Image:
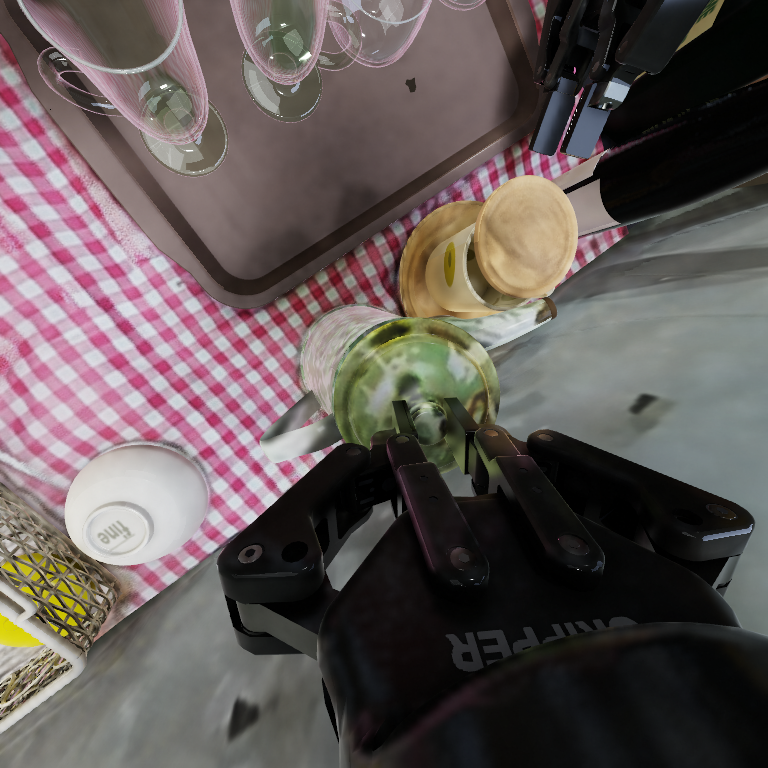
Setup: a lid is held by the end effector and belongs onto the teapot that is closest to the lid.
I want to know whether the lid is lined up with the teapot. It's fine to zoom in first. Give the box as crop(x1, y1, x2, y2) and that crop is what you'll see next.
crop(300, 270, 550, 520)
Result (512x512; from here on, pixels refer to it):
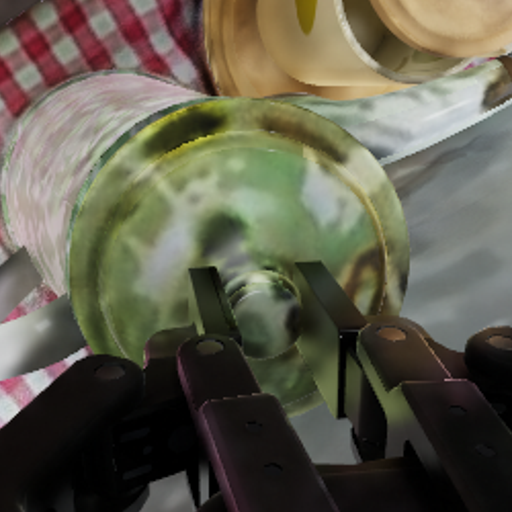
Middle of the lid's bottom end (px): (240, 271)
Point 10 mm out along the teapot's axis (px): (233, 268)
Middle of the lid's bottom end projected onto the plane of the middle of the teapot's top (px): (222, 260)
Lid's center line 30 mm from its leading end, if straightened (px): (283, 300)
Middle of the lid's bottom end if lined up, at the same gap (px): (240, 272)
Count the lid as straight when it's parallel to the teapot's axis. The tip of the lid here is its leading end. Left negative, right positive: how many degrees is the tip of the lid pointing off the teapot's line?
10.6°
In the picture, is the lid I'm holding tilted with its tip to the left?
No
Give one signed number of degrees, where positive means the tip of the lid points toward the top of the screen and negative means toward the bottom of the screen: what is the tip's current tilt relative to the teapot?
7.3
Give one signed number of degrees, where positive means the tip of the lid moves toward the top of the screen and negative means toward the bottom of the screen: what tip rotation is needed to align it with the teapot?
-7.3
